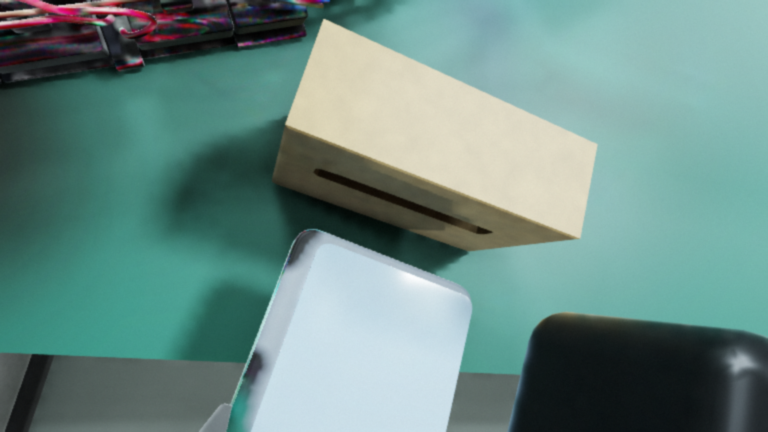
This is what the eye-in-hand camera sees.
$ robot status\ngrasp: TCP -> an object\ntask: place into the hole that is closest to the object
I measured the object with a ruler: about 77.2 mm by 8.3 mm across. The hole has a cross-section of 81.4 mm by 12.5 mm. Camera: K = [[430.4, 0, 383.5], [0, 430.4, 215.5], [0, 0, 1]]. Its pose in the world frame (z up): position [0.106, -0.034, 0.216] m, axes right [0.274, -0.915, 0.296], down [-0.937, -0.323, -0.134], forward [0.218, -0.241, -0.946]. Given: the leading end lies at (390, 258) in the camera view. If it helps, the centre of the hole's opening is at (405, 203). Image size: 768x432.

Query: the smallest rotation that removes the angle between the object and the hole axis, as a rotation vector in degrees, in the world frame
[0, -7, 3]

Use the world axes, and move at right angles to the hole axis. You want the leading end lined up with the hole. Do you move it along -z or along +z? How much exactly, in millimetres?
4 mm -z

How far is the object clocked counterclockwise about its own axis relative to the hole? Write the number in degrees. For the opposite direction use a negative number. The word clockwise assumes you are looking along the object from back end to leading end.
0.0

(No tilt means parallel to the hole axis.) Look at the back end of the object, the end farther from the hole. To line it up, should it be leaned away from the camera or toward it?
Away

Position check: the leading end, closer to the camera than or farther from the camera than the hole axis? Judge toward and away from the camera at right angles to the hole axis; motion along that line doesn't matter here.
Closer

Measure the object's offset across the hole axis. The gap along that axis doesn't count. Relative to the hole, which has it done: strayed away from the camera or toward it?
toward

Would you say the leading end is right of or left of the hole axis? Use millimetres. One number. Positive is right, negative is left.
0

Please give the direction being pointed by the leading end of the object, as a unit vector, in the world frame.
[0.99, -0.05, -0.13]

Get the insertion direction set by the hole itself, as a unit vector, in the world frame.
[1.00, 0.00, 0.00]

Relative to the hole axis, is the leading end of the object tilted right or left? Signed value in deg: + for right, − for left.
0.7

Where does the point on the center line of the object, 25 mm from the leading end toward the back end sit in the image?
(372, 319)

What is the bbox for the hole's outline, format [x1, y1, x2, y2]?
[313, 169, 490, 234]

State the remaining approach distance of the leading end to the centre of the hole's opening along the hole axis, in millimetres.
25 mm

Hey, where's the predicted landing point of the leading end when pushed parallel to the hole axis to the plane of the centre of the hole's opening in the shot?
(406, 201)

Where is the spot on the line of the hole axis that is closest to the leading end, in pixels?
(389, 259)
